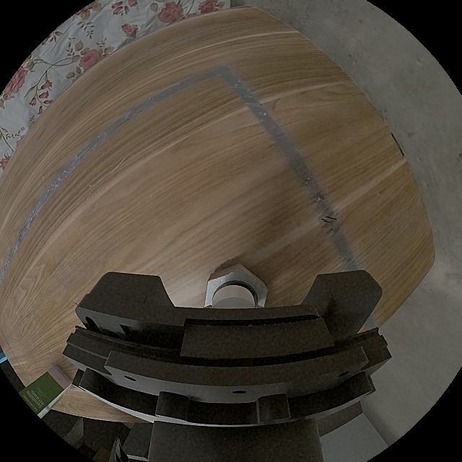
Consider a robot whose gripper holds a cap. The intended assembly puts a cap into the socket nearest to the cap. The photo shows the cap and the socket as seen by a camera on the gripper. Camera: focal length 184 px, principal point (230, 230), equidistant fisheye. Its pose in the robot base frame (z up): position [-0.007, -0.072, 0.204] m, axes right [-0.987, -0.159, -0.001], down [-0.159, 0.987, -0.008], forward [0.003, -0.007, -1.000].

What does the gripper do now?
Tilt the cap's back end 13° nearer to the camera, pivoting on its leading end. Shift the cap 2 mm to the right and 6 mm further from the camera. Then slide it straight in.
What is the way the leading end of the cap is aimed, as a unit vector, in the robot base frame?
[0.05, -0.22, -0.97]
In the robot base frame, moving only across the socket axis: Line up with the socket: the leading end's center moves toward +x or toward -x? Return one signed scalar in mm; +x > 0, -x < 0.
-3
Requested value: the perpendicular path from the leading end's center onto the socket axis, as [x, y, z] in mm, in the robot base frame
[-3.0, 5.3, 0.0]
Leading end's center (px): (233, 302)
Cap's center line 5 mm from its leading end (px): (233, 305)
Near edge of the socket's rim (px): (234, 282)
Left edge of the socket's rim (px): (214, 302)
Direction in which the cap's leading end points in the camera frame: [-0.01, -0.22, 0.98]
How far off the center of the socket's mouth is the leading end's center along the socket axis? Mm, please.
Hard to tell from this far: about 5 to 24 mm. A closer look would settle it.
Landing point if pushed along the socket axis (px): (233, 296)
